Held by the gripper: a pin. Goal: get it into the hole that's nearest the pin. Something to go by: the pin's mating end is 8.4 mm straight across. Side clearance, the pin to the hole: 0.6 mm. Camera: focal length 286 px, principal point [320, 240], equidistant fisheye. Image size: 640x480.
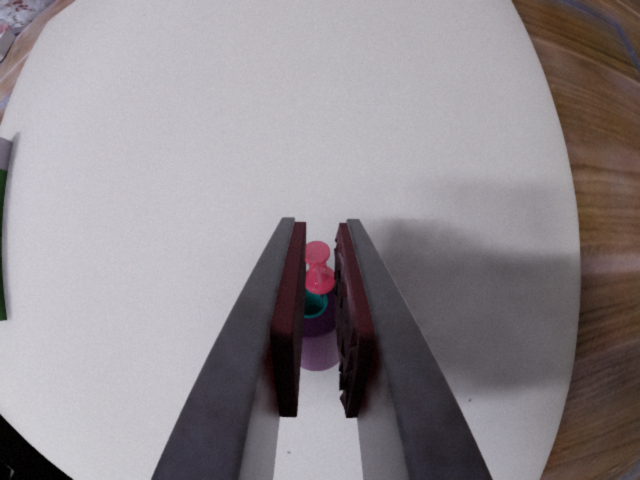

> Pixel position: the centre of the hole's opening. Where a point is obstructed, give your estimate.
[309, 302]

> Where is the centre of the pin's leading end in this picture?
[322, 300]

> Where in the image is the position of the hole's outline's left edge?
[294, 304]

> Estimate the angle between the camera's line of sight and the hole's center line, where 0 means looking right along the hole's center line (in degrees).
31

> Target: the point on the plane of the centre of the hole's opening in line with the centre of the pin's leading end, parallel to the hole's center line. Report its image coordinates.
[322, 302]

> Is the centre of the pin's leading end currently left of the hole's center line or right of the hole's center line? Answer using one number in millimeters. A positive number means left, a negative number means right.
-4.1

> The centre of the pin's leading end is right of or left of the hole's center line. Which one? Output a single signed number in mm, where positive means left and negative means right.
-4.1

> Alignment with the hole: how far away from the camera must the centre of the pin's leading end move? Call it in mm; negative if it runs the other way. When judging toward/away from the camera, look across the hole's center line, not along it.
0.8

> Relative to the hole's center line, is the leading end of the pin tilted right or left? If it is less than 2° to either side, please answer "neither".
neither

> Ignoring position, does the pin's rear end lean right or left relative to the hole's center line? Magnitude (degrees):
1° left
